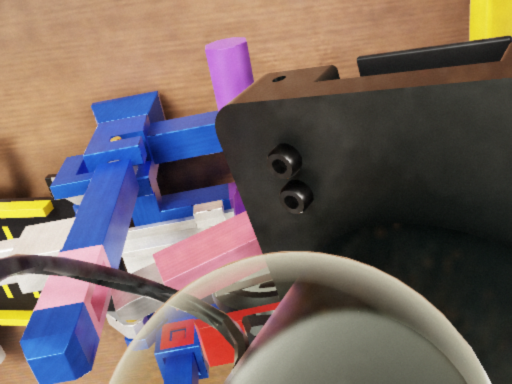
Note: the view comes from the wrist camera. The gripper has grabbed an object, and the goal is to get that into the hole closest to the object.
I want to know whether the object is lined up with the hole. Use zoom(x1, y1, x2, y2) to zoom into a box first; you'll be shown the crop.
zoom(30, 164, 250, 384)
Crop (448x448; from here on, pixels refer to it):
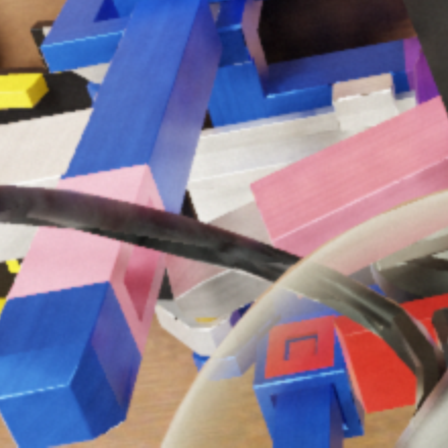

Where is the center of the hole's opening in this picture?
(144, 256)

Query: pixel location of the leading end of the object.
(173, 287)

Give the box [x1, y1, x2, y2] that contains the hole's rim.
[122, 196, 162, 322]

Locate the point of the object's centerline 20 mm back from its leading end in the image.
(320, 217)

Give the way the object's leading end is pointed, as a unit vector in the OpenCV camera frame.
[-0.89, 0.41, -0.19]

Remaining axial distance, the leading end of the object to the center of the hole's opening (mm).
2.2 mm

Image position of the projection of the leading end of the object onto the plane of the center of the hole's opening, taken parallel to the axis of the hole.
(156, 290)

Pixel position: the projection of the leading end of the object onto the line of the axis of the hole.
(161, 253)

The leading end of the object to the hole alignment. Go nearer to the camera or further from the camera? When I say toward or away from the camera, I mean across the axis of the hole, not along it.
Nearer

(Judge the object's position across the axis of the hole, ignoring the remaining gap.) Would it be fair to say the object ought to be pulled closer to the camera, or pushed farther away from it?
pulled

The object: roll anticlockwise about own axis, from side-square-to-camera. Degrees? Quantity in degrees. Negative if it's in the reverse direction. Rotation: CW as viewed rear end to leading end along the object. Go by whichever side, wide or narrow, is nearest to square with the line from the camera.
35

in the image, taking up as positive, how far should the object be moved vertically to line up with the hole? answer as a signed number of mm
+4.4 mm

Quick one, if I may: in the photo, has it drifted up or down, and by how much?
Down, 4.4 mm

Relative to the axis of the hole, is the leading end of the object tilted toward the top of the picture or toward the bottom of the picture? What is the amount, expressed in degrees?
15 degrees down

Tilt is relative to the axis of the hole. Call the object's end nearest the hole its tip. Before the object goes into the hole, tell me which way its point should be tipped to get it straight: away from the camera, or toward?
Away

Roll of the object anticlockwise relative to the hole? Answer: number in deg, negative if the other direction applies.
1

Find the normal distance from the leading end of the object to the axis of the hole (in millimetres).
5.3
